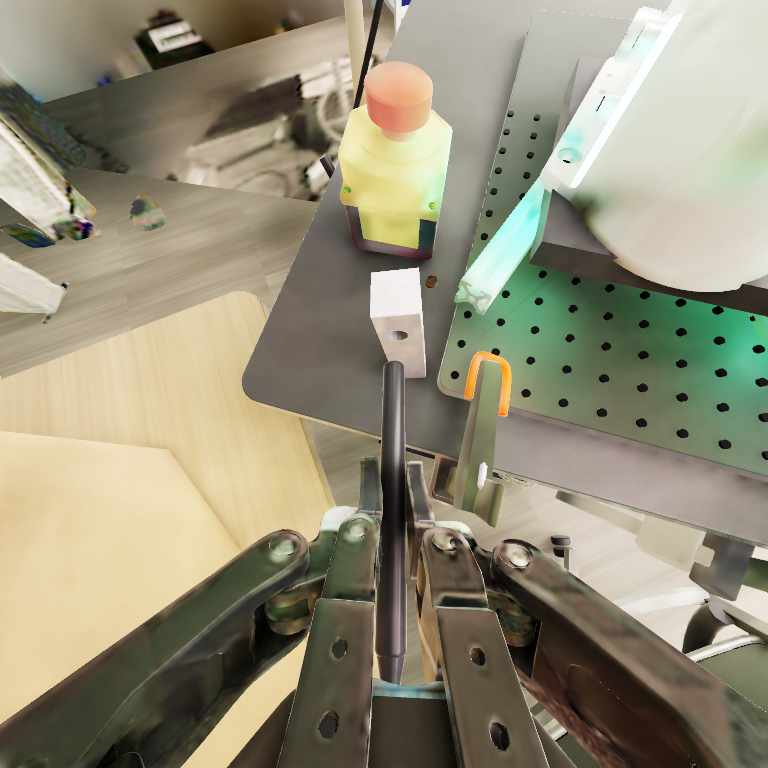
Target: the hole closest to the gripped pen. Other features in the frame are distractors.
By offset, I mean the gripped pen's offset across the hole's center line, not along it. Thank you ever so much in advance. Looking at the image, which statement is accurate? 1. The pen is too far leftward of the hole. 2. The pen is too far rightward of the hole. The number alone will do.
1
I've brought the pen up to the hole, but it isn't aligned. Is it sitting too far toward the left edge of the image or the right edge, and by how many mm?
The left edge, 1.9 mm
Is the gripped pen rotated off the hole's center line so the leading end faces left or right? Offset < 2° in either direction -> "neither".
neither
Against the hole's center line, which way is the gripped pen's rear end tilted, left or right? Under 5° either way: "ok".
ok
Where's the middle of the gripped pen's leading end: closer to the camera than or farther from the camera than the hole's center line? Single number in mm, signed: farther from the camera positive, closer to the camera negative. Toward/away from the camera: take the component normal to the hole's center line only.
2.5
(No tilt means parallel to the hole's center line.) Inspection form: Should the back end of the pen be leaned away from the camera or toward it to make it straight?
The back end should be leaned 12° away from the camera.
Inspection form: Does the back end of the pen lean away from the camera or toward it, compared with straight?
The back end leans 12° toward the camera.
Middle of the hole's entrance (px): (397, 335)
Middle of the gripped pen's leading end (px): (394, 364)
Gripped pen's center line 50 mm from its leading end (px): (393, 457)
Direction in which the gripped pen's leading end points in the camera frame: [0.02, -0.87, 0.49]
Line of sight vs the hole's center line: 63°
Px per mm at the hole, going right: 1.9
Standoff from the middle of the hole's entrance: 15.7 mm
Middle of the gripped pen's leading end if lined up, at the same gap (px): (397, 362)
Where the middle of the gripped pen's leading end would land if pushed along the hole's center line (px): (393, 337)
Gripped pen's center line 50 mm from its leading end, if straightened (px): (394, 461)
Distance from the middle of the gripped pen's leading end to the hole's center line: 3.1 mm
